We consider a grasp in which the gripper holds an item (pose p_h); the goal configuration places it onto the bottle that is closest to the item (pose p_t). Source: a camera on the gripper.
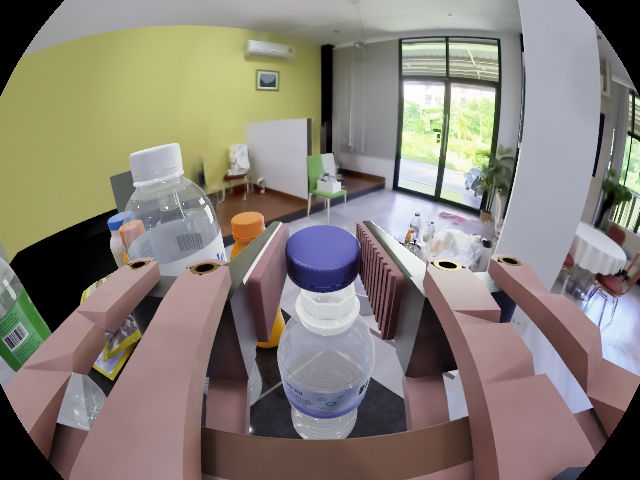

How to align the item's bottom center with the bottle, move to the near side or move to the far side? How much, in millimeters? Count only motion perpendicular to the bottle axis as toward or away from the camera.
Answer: near side, 0.1 mm

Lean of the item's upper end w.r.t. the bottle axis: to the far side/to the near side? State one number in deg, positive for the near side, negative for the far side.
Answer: 7

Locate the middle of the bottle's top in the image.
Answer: (328, 287)

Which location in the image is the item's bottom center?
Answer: (322, 266)

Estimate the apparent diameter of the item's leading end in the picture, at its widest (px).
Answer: 73 px

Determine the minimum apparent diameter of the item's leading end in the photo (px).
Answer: 48 px

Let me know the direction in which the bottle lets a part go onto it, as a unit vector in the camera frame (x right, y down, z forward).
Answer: [0.00, 0.88, 0.47]

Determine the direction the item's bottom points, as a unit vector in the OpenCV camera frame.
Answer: [0.01, 0.81, 0.58]

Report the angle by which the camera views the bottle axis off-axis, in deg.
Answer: 51°

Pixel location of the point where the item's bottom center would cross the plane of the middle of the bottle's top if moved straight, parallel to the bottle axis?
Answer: (322, 287)
